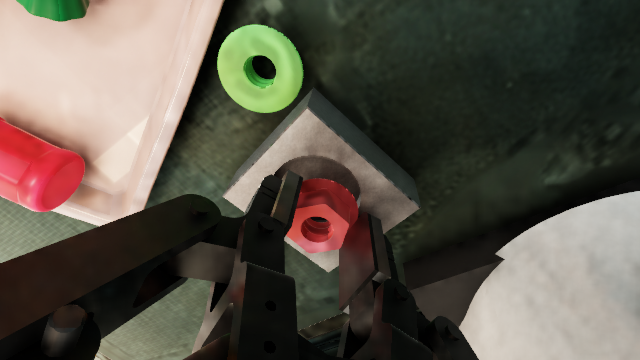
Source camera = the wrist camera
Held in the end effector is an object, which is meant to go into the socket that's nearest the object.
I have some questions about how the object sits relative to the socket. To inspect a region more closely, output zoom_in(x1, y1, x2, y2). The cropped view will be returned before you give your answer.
zoom_in(210, 120, 390, 300)
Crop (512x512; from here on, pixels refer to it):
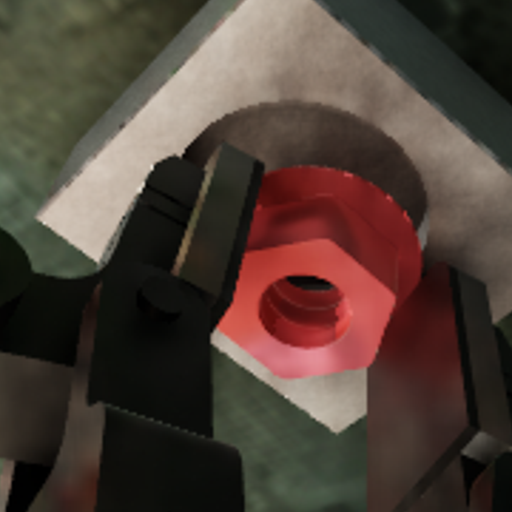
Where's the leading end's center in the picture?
(312,258)
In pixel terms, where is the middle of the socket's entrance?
(298,216)
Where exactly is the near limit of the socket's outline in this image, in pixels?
(316,102)
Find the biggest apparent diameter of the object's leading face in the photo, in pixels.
218
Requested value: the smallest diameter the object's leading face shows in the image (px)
177
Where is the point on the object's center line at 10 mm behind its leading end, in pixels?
(306,298)
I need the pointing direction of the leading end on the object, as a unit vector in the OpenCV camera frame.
[0.09, -0.51, 0.86]
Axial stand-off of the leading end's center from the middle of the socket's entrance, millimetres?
1.0 mm
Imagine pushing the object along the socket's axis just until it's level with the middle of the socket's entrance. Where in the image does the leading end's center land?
(313,254)
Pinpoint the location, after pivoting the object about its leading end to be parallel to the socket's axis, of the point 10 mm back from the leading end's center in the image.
(306,300)
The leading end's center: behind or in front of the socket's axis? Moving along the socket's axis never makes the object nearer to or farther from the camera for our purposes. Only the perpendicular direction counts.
behind
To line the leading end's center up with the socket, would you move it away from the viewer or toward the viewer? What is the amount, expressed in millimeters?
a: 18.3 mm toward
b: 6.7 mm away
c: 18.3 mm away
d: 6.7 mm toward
d
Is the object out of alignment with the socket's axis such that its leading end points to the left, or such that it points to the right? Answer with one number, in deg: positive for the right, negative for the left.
0
